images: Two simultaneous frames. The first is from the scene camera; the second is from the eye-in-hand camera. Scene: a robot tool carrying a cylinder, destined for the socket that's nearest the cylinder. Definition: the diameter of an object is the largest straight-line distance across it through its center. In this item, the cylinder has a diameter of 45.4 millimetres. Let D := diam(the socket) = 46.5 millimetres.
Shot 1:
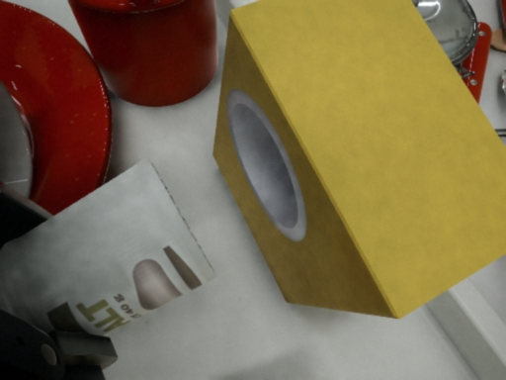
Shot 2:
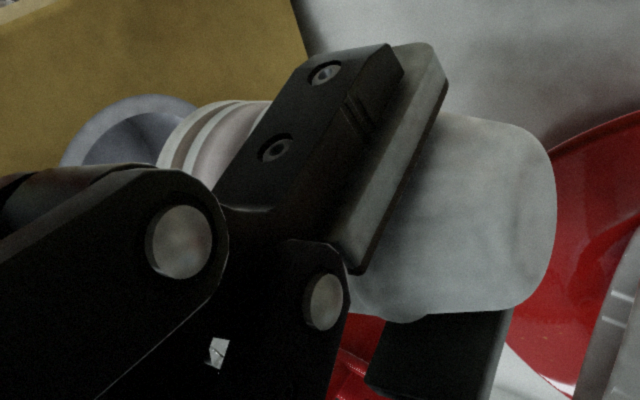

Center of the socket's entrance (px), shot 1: (262, 167)
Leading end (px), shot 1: (183, 217)
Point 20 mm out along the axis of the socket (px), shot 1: (210, 191)
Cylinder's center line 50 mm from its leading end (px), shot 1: (40, 298)
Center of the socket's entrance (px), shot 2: (157, 198)
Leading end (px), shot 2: (234, 198)
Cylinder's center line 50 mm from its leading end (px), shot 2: (422, 211)
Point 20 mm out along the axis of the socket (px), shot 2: (201, 210)
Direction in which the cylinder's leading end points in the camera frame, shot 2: [-0.77, -0.05, 0.64]
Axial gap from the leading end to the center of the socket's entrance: 31.5 mm
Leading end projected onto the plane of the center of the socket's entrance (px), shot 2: (159, 181)
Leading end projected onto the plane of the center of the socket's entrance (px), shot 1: (265, 179)

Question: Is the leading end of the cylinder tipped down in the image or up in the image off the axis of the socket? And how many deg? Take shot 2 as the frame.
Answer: Down, 6°

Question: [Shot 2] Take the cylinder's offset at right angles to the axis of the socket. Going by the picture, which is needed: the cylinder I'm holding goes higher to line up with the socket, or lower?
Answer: lower

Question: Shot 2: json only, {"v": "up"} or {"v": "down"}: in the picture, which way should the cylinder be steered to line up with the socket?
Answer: {"v": "down"}
